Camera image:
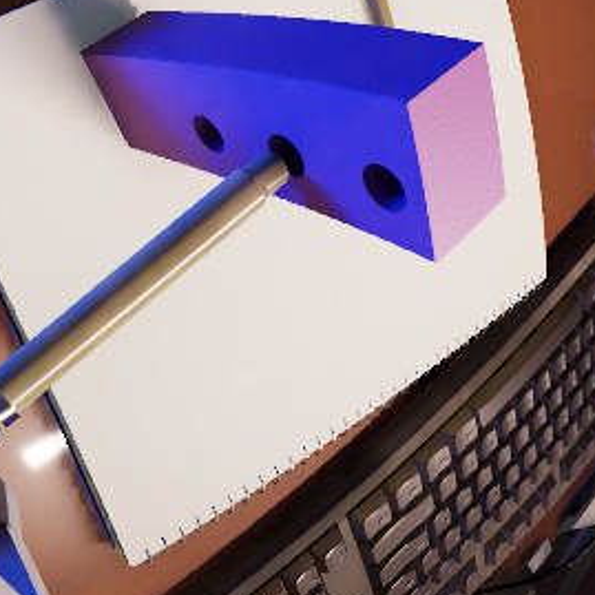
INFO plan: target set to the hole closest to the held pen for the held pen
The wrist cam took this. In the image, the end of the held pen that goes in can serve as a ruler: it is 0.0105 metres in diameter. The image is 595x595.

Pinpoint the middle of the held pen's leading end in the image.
(276, 165)
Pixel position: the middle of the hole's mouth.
(286, 156)
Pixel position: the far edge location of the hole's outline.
(276, 163)
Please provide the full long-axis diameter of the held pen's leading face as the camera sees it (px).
38
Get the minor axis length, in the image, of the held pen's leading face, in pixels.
18
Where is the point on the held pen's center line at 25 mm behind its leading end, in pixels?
(205, 224)
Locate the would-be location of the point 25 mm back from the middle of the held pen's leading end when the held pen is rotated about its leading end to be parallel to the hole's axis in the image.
(203, 220)
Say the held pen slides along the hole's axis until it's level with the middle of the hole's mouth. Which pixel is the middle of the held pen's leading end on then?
(280, 162)
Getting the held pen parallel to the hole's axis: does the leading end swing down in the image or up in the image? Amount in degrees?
3° down
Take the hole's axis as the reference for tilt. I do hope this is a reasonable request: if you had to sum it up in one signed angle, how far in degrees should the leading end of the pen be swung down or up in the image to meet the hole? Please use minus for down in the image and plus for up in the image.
-3°
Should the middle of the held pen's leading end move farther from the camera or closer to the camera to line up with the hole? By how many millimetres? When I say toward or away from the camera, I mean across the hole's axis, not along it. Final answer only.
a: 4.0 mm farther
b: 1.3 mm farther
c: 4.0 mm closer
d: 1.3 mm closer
c
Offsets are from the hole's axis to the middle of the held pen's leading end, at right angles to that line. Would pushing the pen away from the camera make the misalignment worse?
Yes
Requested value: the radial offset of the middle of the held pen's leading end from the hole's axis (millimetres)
4.0
